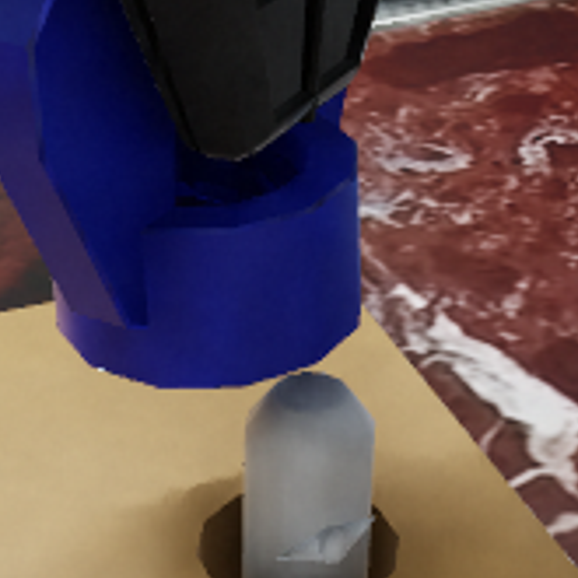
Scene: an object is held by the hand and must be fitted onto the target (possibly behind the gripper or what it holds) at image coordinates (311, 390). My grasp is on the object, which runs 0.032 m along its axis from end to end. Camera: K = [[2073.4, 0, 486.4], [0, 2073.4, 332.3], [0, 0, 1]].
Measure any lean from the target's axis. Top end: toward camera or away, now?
away
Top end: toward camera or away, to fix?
toward
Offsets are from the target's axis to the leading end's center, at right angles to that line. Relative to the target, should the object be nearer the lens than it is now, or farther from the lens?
Nearer
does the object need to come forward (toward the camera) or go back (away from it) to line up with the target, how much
forward, 6.3 mm
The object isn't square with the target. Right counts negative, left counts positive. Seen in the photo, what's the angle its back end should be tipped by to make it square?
-3°
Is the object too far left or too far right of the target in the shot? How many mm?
Left, 6.9 mm
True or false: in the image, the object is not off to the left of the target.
False
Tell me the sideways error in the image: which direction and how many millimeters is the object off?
Left, 6.9 mm
